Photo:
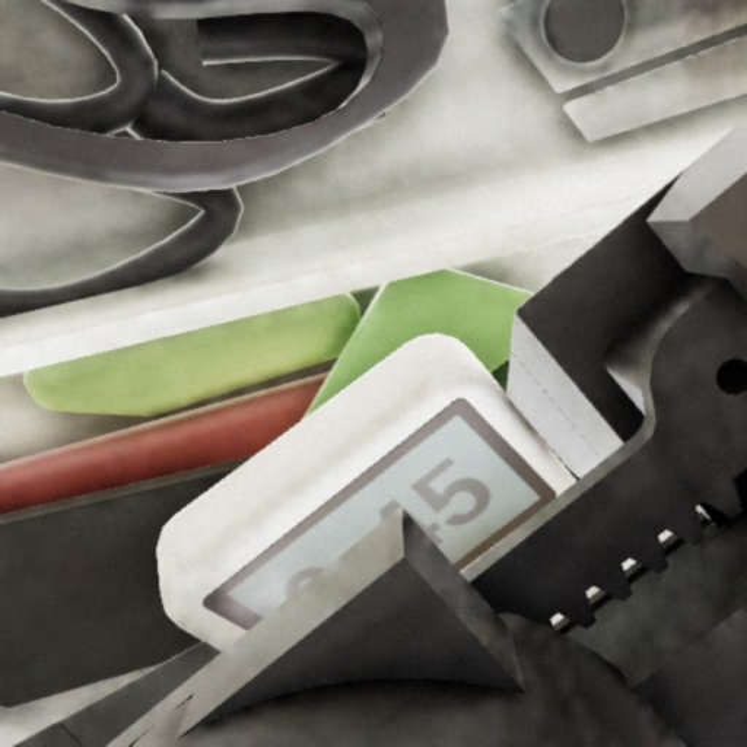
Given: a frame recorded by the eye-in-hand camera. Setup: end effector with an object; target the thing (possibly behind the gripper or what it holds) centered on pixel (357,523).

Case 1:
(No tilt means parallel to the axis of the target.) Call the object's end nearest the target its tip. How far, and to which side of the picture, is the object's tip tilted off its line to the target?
2° to the left
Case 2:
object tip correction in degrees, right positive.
2
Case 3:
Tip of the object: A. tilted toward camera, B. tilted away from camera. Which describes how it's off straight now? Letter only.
A
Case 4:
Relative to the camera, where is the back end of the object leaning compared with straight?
Away from the camera
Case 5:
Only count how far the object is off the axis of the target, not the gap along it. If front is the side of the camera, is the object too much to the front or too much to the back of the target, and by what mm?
Too much to the front, 14 mm.
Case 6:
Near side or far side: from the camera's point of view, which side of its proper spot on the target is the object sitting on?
Near side
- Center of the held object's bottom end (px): x=366, y=499
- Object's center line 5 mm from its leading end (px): x=373, y=513
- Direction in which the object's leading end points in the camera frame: [-0.27, -0.45, 0.85]
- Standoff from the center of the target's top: 20 mm
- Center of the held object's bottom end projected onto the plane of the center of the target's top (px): x=352, y=465
